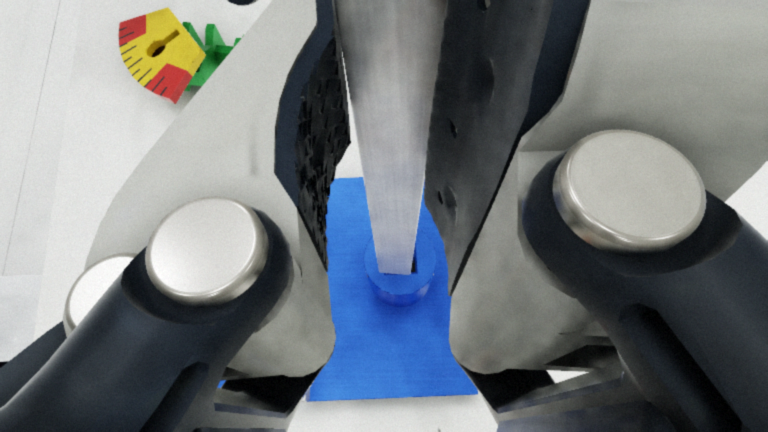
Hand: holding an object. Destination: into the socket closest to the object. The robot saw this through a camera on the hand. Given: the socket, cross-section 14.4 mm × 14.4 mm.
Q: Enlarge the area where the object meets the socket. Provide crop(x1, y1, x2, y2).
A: crop(350, 210, 450, 310)
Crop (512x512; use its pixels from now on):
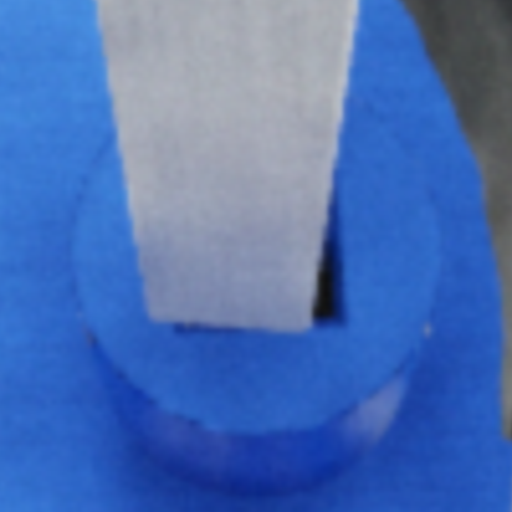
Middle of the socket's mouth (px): (256, 246)
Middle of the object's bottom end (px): (234, 249)
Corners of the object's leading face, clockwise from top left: (161, 166), (319, 178), (309, 334), (147, 321)
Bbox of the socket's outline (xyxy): [174, 167, 340, 327]
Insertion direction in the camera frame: [0.03, 0.35, 0.94]
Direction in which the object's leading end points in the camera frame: [0.03, 0.35, 0.94]

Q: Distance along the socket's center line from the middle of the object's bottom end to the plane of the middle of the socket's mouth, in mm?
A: Unclear from nearly end-on: roughly 10 to 32 mm. A look from the side would help.
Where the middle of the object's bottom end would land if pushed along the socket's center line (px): (234, 298)
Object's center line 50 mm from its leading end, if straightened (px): (232, 54)

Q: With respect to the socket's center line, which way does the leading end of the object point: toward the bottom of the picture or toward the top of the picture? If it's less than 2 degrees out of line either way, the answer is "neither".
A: neither

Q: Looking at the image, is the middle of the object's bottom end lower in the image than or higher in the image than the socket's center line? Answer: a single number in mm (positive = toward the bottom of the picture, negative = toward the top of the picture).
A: 5.0

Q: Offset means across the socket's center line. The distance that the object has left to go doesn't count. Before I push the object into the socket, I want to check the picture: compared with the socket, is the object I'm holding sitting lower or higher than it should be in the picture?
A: lower

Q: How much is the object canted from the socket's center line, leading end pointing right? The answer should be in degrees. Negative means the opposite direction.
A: 0

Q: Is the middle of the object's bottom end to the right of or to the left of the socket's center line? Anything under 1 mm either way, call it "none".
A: Left

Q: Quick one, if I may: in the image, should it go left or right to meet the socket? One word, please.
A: right

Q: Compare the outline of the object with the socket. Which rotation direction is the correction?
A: Counterclockwise

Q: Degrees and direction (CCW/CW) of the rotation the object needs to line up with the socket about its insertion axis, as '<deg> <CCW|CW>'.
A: 7 CCW
